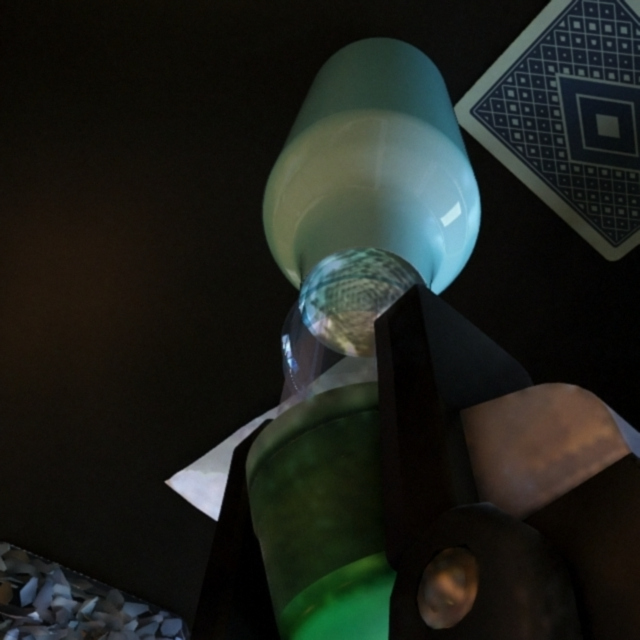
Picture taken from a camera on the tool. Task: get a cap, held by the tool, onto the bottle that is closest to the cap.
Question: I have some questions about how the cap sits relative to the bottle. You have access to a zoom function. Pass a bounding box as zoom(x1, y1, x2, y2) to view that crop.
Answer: zoom(190, 280, 550, 640)
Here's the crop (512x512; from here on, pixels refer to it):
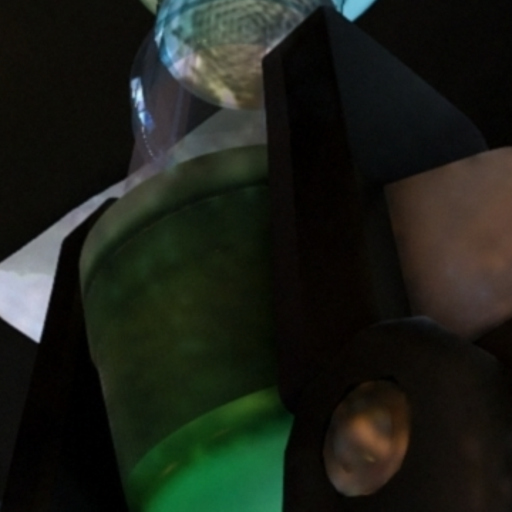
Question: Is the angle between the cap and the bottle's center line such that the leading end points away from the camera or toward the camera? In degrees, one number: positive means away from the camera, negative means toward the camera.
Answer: -11
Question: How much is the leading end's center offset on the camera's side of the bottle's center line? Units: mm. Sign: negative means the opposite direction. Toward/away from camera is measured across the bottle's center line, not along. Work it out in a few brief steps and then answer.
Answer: Leading end at (226, 240), bottle at (234, 215)
Gap along the axis ≈ 5.2 mm
Pushed straight on, it lands at (229, 199)
Its miss has a component of 15.4 px toward the camera
Scale that way ≈ 8.16 px/mm
Offset = 15.4 / 8.16 = 1.9 mm
=> 1.9
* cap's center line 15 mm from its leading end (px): (278, 407)
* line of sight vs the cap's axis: 58°
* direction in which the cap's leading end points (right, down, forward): [-0.23, -0.68, 0.69]
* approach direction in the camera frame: [0.10, -0.54, 0.83]
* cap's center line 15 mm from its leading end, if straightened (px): (215, 389)
